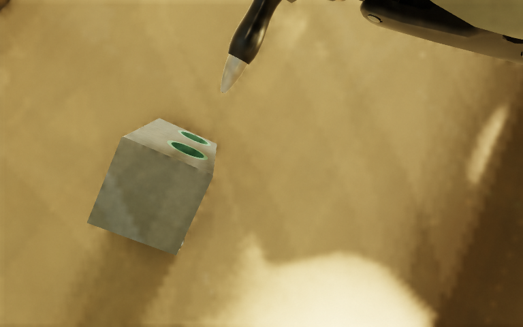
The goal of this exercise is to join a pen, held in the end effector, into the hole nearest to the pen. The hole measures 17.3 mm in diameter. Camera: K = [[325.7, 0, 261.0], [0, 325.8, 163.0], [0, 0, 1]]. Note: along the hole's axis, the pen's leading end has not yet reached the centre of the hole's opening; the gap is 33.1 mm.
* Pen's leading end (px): [222, 92]
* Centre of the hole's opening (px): [187, 150]
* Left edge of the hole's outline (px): [171, 142]
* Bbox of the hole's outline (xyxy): [171, 142, 204, 157]
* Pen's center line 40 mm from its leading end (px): [261, 10]
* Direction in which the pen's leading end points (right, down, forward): [-0.46, 0.87, 0.20]
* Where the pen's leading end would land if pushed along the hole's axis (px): [194, 155]
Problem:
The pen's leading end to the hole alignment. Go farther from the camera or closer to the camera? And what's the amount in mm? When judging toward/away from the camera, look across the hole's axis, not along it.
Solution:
Hard to tell from this view: somewhere between 1 mm farther and 11 mm farther. I'd look again from closer, or from another side.
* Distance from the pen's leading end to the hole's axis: 6 mm
